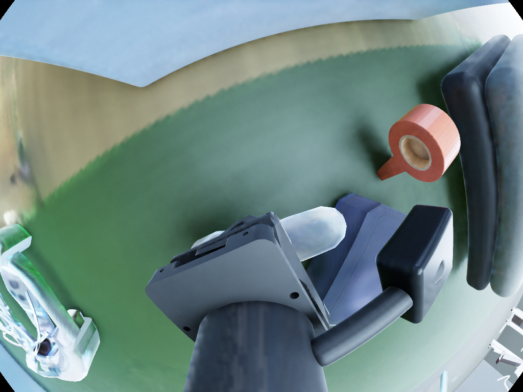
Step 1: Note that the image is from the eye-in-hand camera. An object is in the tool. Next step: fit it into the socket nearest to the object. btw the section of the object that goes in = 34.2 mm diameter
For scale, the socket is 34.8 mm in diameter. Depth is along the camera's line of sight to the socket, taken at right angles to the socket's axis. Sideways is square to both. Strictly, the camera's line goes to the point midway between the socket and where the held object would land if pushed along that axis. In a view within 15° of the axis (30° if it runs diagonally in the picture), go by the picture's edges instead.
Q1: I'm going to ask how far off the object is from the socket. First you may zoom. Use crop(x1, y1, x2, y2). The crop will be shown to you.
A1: crop(210, 90, 460, 340)
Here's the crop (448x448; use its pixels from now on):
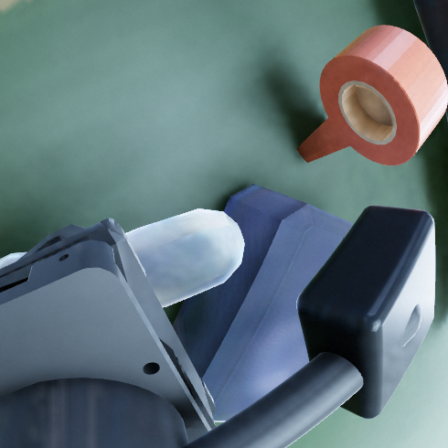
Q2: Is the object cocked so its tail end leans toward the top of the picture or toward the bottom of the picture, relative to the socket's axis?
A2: up
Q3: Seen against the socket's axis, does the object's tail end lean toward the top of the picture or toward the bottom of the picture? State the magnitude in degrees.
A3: 19° up
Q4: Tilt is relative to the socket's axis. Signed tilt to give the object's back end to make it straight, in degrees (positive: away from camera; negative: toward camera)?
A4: -8°
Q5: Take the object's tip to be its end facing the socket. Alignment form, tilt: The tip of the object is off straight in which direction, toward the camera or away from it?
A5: The tip is off straight by 8° toward the camera.
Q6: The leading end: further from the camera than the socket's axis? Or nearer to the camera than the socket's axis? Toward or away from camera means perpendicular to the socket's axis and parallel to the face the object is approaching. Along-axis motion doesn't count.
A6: nearer
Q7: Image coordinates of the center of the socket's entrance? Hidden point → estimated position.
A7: x=366, y=113
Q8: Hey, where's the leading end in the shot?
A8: x=240, y=234
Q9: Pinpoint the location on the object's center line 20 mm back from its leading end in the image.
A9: x=198, y=250
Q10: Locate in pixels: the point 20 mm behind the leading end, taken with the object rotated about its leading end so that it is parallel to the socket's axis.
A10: x=205, y=262
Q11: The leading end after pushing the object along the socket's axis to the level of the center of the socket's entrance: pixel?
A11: x=371, y=110
